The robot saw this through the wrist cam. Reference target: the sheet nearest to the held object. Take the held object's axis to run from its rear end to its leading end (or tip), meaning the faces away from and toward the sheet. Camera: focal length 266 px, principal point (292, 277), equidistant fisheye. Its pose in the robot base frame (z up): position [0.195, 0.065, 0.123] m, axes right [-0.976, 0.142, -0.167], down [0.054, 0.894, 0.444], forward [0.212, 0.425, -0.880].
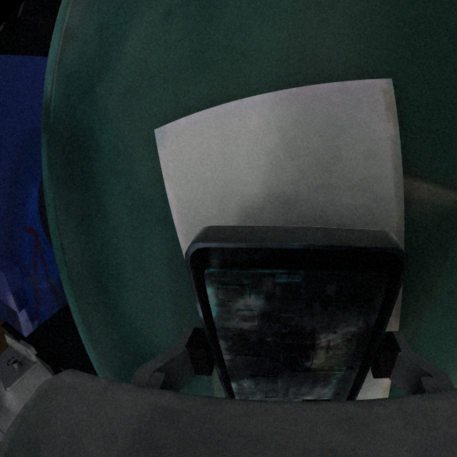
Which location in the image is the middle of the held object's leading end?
(293, 334)

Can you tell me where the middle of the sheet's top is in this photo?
(296, 326)

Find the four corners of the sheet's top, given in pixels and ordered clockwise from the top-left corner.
(153, 127), (392, 78), (383, 435), (251, 430)

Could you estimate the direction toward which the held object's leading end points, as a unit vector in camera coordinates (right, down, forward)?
[0.01, -0.60, 0.80]

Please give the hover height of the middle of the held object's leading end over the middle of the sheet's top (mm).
17

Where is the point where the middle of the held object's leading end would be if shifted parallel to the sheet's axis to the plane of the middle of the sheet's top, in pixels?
(298, 315)

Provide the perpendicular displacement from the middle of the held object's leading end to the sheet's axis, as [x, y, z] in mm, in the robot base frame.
[2.2, 7.6, 0.0]

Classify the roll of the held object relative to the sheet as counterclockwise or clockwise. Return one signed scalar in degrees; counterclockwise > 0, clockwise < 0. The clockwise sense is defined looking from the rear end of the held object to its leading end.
-10.6

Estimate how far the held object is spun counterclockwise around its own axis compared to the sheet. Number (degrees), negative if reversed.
-10.6

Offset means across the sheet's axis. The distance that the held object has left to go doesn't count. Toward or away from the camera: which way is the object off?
Toward the camera

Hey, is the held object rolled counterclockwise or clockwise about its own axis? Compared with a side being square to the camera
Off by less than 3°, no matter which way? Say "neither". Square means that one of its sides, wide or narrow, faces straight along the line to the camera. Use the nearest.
neither

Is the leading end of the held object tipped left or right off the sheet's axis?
left

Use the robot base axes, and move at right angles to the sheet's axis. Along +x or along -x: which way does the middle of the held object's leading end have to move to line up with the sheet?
+x

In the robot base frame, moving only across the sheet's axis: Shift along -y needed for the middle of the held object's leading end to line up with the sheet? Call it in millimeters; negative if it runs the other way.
-8

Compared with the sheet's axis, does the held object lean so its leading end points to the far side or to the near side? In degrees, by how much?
7.9° to the near side

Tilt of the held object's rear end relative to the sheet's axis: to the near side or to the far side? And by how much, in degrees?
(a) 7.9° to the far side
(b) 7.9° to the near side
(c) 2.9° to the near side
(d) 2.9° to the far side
a

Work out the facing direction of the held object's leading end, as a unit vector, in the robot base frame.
[0.13, -0.19, -0.97]

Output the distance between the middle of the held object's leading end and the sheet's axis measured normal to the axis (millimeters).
8
